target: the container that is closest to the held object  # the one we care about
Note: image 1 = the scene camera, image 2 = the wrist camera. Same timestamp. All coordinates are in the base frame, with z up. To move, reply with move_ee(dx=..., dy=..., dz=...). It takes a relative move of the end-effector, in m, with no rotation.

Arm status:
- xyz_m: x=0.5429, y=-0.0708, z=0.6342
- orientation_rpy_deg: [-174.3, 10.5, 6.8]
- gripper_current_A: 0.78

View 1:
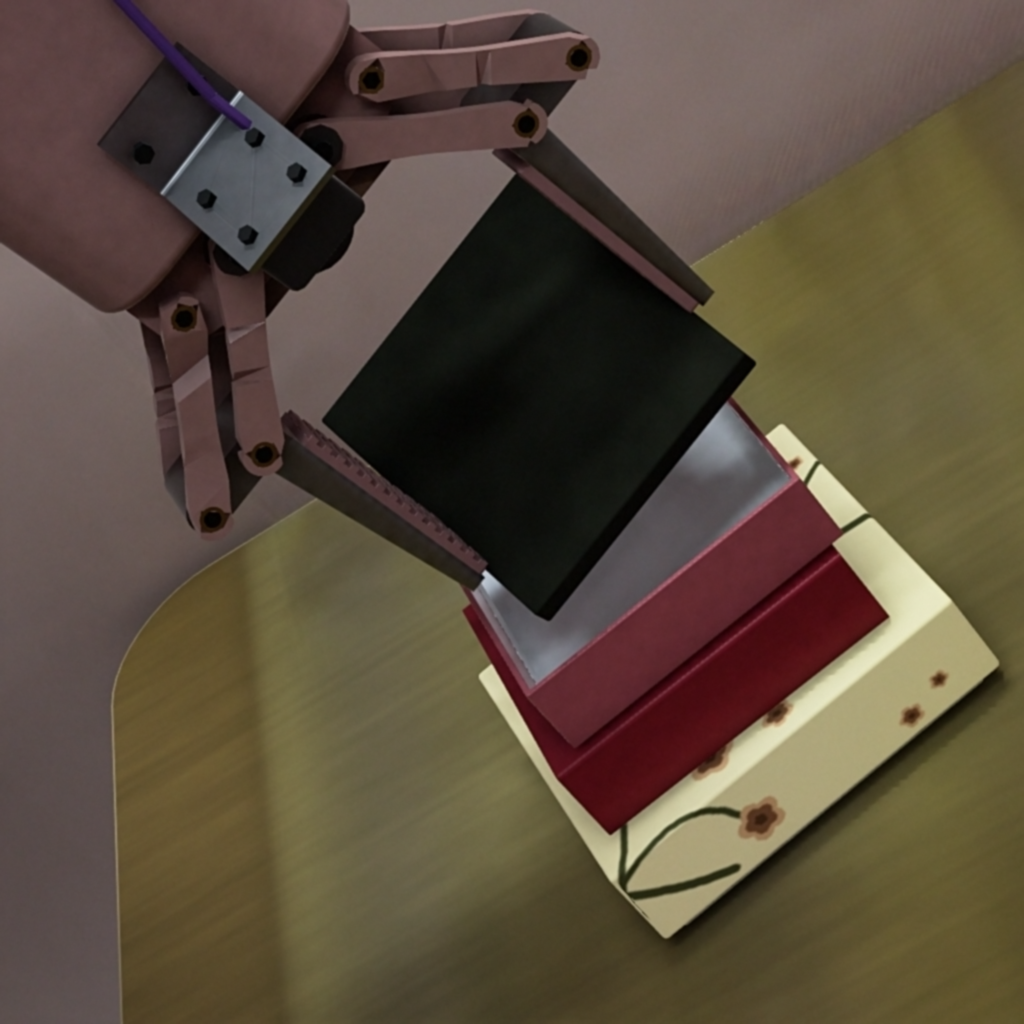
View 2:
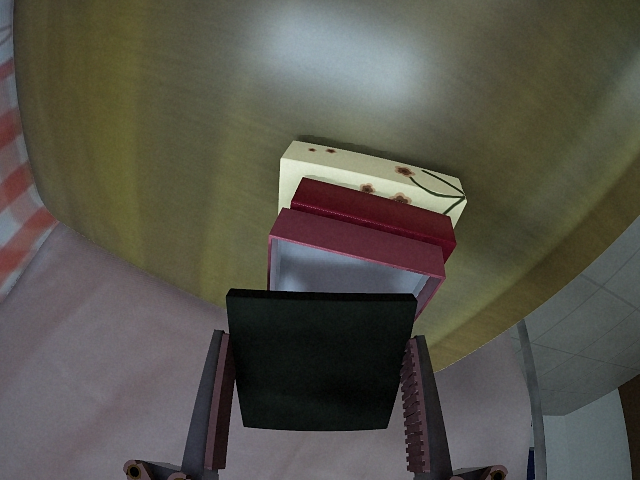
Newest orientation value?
[-174.3, 10.5, 6.8]
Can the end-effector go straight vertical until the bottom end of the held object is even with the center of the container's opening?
move_ee(dx=0.0000, dy=0.0000, dz=-0.0347)
